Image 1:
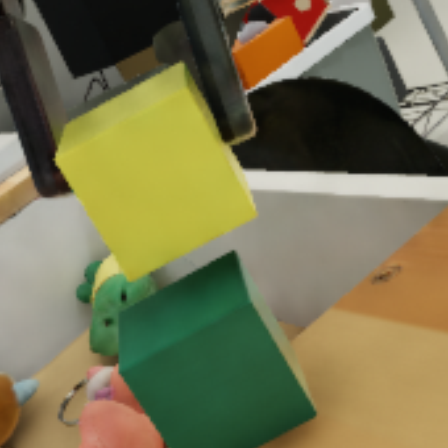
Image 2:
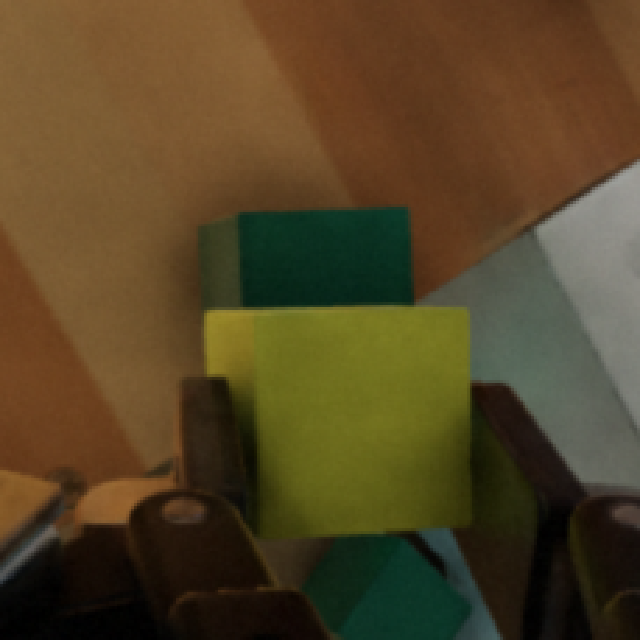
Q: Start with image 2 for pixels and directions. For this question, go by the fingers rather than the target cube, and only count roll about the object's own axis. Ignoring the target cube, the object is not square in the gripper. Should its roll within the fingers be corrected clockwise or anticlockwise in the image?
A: Clockwise

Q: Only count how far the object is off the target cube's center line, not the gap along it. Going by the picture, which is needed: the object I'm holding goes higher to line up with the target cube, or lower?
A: higher

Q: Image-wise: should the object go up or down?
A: Up

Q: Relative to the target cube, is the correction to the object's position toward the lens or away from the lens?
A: Away from the lens

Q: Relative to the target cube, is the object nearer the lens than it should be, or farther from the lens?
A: Nearer

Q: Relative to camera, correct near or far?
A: Far
